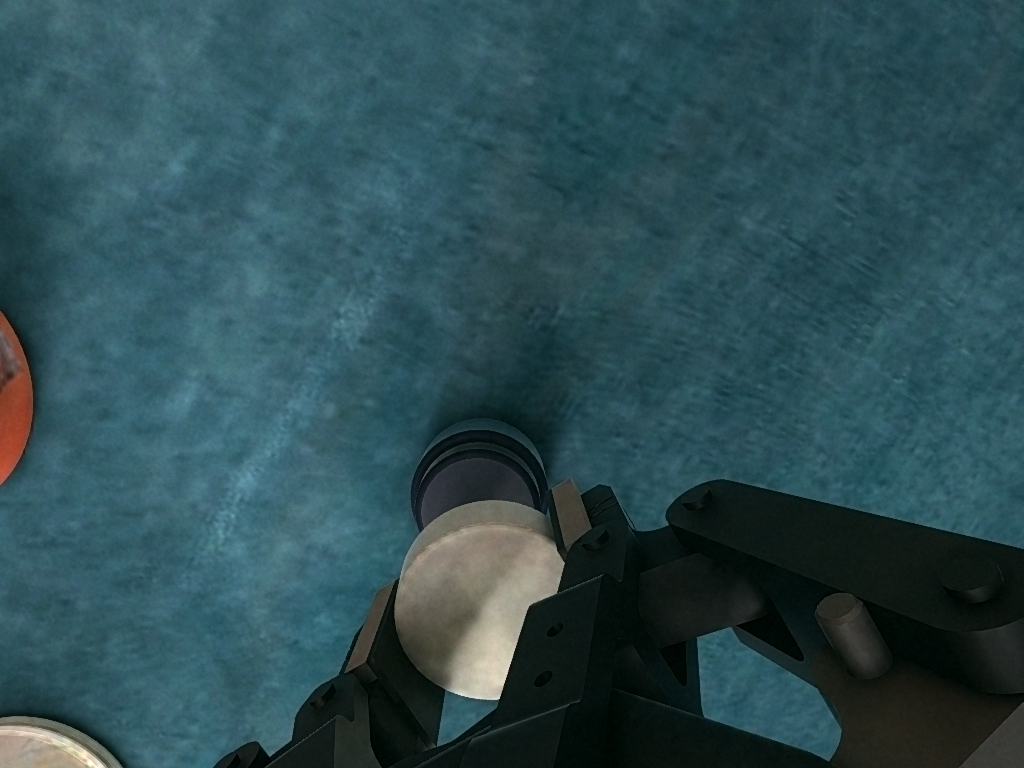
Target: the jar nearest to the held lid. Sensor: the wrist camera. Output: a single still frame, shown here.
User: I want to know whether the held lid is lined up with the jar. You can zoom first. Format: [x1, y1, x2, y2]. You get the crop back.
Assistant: [310, 438, 640, 768]
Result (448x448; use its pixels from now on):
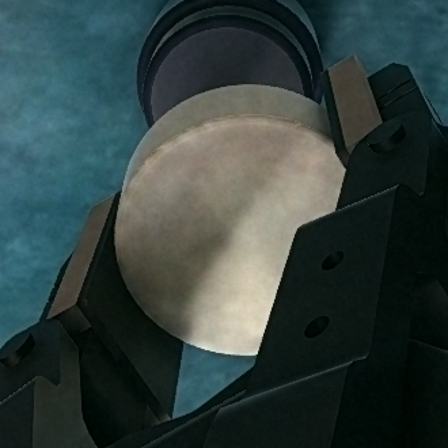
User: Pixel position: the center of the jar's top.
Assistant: x=227, y=101
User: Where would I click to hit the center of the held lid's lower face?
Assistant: x=247, y=198
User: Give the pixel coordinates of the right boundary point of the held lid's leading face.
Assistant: x=370, y=204
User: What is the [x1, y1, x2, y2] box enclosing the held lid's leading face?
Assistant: [123, 83, 370, 307]
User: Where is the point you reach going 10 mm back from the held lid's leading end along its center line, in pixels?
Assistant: x=248, y=232
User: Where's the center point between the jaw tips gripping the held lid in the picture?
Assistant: x=254, y=187
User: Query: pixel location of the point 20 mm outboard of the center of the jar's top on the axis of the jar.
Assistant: x=223, y=139
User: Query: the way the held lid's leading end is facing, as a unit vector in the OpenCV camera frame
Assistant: [-0.05, -0.23, 0.97]
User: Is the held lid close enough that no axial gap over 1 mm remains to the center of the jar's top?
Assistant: no
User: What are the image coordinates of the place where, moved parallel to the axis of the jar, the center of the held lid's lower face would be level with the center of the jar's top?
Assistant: x=251, y=120
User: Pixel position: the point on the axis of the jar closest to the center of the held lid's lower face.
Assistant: x=218, y=175
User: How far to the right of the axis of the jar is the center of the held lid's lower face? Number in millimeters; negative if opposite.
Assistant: 4.9
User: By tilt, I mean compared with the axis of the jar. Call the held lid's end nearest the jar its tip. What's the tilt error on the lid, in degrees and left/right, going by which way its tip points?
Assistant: 2° left
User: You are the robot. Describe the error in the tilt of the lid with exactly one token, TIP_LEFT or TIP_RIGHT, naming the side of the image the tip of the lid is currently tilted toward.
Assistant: TIP_LEFT
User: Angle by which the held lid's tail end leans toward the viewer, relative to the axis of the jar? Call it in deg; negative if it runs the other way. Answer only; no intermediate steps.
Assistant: -5
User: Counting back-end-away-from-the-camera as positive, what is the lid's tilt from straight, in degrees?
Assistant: 5 degrees
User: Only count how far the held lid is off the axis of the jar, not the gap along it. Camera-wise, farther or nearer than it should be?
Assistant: Farther
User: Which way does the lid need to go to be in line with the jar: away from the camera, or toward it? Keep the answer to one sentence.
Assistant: It needs to go toward the camera.
